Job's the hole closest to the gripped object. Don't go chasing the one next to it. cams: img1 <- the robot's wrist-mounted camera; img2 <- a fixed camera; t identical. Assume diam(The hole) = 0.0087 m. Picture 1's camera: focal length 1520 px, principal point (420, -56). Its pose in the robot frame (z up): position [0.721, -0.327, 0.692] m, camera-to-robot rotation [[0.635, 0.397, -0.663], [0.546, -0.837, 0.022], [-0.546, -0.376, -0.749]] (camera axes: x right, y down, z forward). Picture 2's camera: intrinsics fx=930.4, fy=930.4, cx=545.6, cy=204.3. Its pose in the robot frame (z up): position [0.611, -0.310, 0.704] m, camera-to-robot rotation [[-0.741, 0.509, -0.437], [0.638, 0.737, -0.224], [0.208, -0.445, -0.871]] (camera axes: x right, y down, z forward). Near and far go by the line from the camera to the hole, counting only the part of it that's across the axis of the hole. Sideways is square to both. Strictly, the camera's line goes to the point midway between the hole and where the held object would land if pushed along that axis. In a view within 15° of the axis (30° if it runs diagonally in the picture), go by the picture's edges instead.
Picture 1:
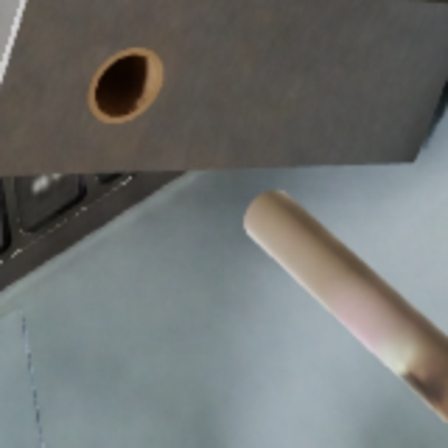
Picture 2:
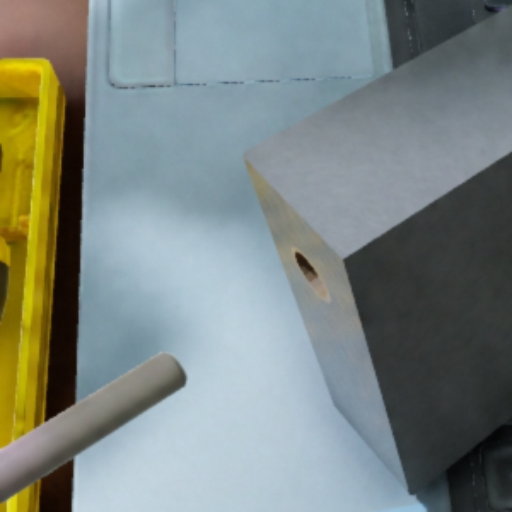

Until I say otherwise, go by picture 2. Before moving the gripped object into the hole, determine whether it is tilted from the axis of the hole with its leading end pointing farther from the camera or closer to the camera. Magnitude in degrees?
5° farther

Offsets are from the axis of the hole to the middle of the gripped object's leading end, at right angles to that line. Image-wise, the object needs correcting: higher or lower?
Higher

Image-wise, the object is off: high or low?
Low

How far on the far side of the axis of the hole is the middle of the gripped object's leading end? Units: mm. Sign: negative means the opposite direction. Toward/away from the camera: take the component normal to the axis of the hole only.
8.7
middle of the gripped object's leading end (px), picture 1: (263, 209)
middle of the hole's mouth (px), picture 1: (126, 85)
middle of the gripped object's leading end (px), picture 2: (179, 365)
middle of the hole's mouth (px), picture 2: (310, 275)
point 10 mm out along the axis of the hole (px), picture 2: (255, 310)
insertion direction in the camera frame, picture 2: [0.74, -0.51, 0.44]
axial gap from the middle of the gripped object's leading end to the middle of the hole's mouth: 22.8 mm
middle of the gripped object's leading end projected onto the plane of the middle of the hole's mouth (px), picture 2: (304, 285)
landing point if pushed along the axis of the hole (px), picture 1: (163, 119)
